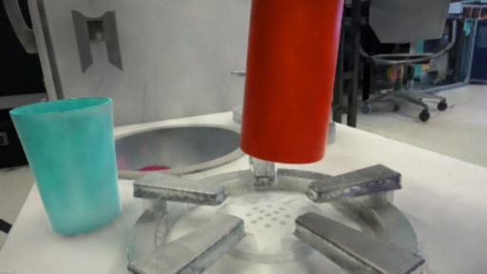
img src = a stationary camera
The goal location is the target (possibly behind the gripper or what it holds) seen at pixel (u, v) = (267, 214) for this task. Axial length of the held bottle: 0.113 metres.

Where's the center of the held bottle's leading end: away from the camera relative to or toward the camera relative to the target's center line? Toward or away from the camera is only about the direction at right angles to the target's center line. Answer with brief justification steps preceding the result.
Bottom at (281, 152), target at (267, 214)
Gap along the axis ≈ 35.5 mm
Pushed straight on, it lands at (282, 226)
Its miss has a component of 12.1 px toward the camera
Scale that way ≈ 1.13 px/mm
Offset = 12.1 / 1.13 = 10.7 mm
Answer: Toward

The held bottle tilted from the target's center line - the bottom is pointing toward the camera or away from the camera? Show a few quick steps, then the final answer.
If it were straight, the held bottle would be seen about 71° from end-on
It's seen about 75° from end-on
Its upper end leans 75 - 71 = 4° away from the camera, so its bottom points toward the camera
Answer: Toward

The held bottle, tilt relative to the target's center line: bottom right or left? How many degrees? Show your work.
Bottom at (281, 152)
50 mm back along its center line: (294, 27)
If it were straight, that would be at (278, 26)
The difference has a component of 16.6 px right
At about 2.64 px/mm, that's 16.6 / 2.64 = 6.3 mm
Its upper end leans asin(6.3 / 50) = 7° that way, so its bottom points left
Answer: Left, 7°
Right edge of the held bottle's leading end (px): (324, 156)
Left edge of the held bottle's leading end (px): (239, 148)
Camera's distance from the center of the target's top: 16.2 cm
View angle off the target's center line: 60°
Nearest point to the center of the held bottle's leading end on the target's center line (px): (264, 144)
